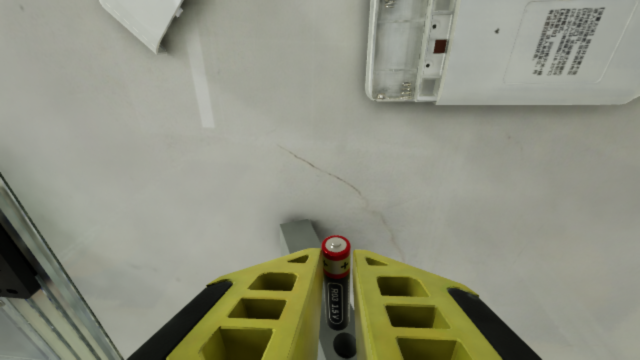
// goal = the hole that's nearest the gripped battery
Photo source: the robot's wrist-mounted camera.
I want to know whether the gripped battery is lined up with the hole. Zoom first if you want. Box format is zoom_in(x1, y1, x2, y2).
zoom_in(270, 220, 410, 360)
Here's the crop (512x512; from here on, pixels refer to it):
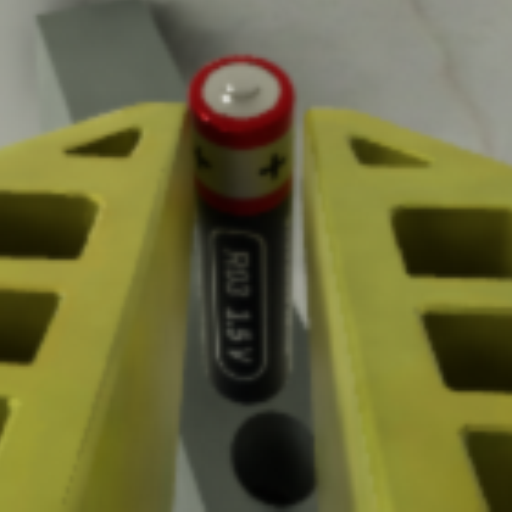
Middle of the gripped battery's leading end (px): (247, 365)
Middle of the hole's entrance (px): (276, 457)
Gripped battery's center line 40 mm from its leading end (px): (241, 116)
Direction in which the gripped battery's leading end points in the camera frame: [0.05, 0.87, 0.50]
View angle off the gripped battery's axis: 31.8 degrees
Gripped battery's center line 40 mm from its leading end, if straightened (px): (279, 116)
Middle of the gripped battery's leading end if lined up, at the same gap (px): (288, 384)

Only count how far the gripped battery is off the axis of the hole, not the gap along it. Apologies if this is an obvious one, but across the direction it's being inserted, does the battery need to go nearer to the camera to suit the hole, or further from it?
nearer

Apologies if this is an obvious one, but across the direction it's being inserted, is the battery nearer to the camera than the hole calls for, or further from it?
further

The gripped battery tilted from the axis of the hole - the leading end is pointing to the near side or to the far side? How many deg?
Far side, 1.2 degrees

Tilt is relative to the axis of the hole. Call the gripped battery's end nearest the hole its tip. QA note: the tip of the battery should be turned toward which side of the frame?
Left
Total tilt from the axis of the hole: 5.2 degrees
